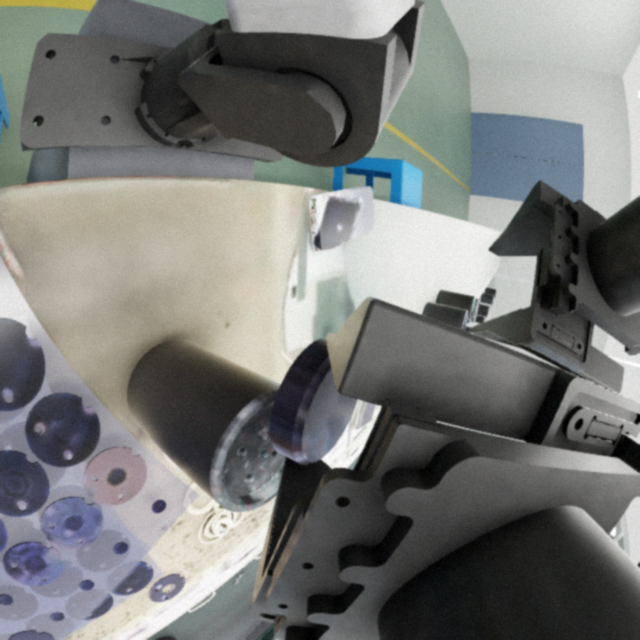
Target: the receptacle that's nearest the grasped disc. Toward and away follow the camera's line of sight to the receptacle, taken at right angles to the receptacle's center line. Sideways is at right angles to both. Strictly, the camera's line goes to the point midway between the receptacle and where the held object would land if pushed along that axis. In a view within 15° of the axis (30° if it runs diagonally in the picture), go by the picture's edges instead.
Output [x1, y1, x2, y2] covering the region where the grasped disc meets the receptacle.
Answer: [70, 110, 460, 500]
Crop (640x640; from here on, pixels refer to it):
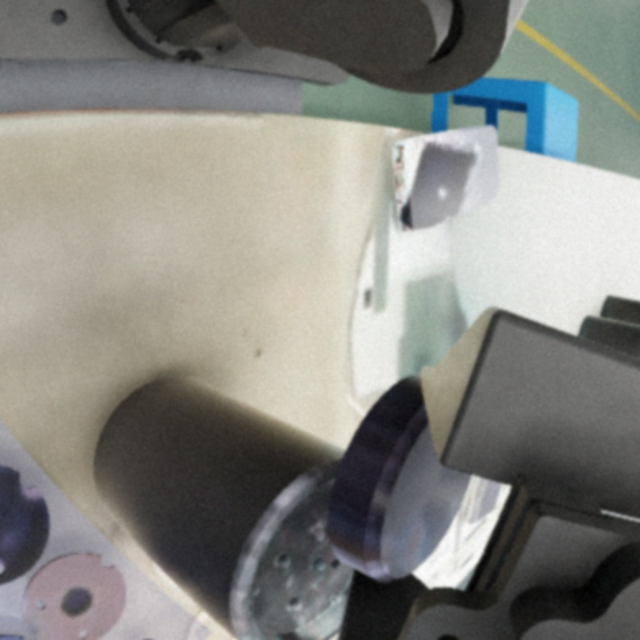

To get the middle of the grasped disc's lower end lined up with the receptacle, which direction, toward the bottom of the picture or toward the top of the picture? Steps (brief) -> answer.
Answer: Leading end at x=394, y=473, receptacle at x=328, y=566
Gap along the axis ≈ 11.7 mm
Pushed straight in, it lands at x=362, y=459
Its miss has a component of 111.4 px toward the top of the picture
Scale that way ≈ 3.27 px/mm
Offset = 111.4 / 3.27 = 34.1 mm
=> down

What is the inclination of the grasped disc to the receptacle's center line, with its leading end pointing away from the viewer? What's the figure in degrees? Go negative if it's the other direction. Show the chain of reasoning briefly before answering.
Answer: Leading end at x=394, y=473
10 mm back along its center line: x=424, y=485
If it were straight, that would be at x=423, y=485
The difference has a component of 1.2 px away from the viewer
At about 1.65 px/mm, that's 1.2 / 1.65 = 0.7 mm
Its rear end leans asin(0.7 / 10) = 4° that way, so its leading end points toward the viewer
=> -4

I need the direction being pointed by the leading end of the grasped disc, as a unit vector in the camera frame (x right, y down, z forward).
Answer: [-0.85, -0.24, 0.48]

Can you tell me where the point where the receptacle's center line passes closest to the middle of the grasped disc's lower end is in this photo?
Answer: x=357, y=584
